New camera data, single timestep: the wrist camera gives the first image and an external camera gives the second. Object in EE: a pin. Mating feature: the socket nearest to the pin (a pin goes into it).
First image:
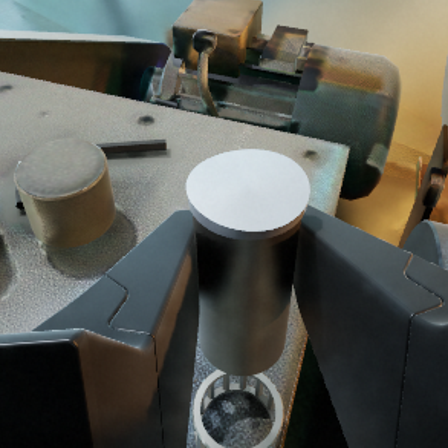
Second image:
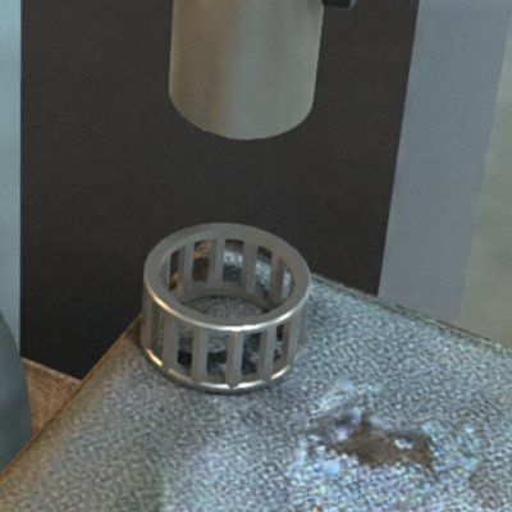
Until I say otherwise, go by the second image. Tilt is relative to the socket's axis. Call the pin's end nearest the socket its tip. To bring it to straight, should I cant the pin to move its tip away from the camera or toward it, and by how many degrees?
Tip toward the camera, 4°
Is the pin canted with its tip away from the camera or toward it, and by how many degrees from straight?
Tip away from the camera, 4°
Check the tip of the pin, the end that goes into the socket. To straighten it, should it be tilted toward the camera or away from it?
Toward the camera
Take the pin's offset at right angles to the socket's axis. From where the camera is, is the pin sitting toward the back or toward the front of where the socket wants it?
front
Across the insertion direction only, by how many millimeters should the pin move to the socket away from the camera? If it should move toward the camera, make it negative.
+2 mm
